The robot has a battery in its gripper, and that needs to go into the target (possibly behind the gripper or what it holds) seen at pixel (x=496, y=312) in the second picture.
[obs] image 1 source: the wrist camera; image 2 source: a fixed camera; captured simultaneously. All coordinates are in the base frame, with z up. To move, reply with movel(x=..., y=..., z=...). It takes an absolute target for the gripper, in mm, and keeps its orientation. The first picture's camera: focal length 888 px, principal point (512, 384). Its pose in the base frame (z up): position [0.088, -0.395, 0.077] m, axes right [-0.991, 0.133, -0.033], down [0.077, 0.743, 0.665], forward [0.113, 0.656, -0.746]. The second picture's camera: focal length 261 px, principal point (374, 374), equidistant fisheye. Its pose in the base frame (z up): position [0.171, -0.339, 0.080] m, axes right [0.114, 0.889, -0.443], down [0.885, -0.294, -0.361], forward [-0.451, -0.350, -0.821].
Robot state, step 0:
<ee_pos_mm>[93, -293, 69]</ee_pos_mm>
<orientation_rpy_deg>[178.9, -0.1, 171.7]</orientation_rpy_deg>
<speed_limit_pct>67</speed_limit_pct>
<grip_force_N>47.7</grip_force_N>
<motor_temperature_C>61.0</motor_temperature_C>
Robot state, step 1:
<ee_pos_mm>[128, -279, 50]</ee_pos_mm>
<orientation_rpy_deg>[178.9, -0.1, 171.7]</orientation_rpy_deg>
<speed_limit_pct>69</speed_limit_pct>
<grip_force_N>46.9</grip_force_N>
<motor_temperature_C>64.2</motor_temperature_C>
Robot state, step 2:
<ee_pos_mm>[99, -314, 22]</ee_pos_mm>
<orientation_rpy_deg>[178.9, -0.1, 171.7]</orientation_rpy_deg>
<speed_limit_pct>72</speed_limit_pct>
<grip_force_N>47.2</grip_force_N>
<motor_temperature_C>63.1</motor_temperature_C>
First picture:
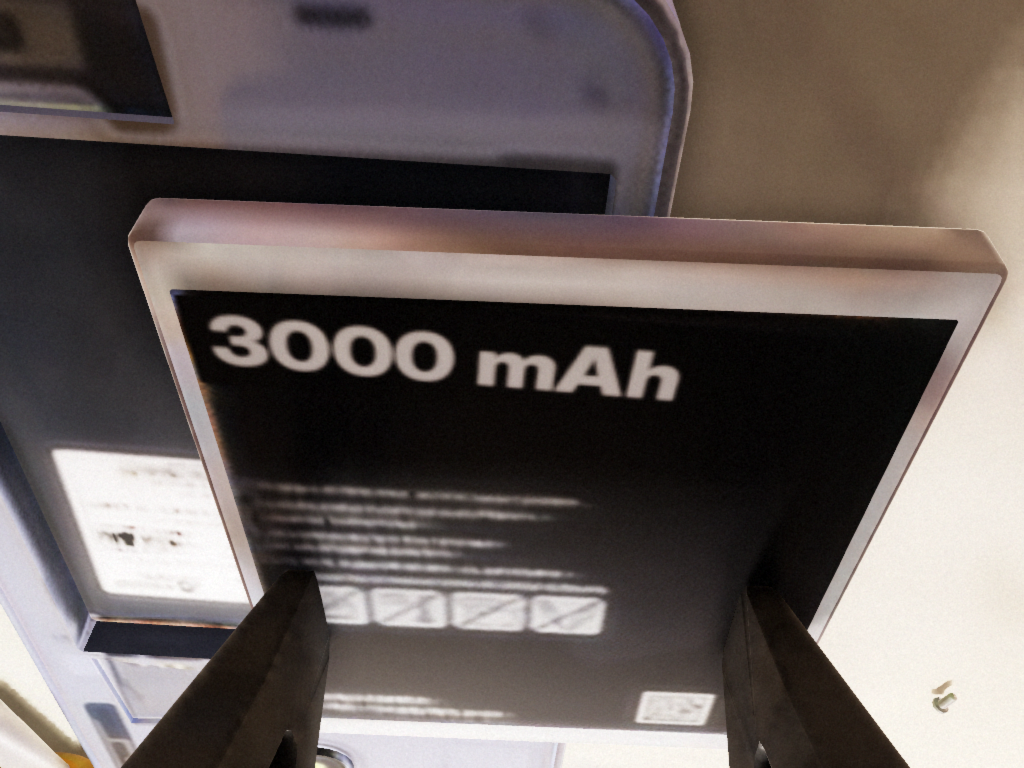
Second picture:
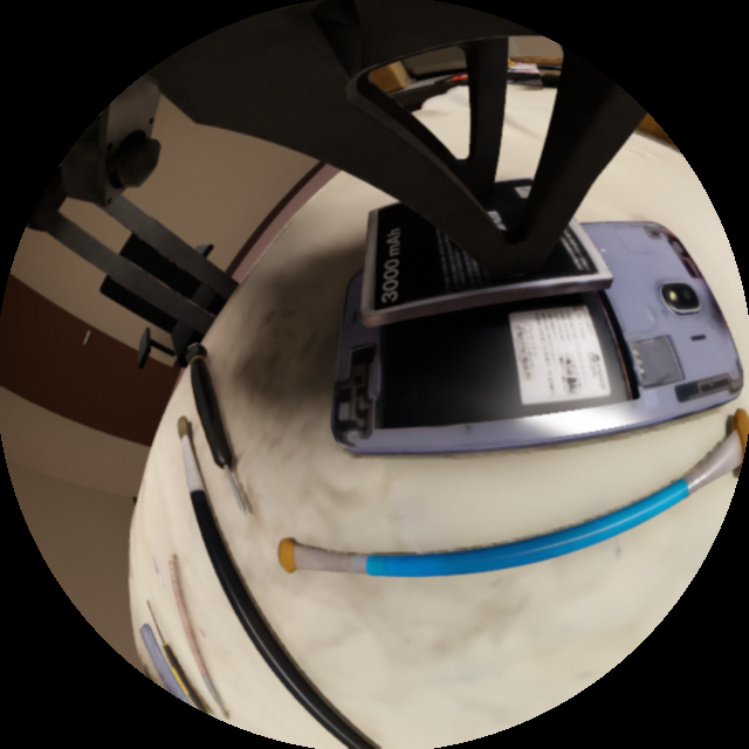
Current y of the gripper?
-314
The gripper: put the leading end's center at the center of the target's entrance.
movel(x=128, y=-318, z=15)
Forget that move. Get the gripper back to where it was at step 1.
movel(x=128, y=-279, z=50)
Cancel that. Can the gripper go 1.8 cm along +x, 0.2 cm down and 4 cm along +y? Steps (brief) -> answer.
Now at [99, -314, 22]
Move by [18, 40, -2]
x: 99 + 18 = 117
y: -314 + 40 = -274
z: 22 - 2 = 20
=> movel(x=117, y=-274, z=20)
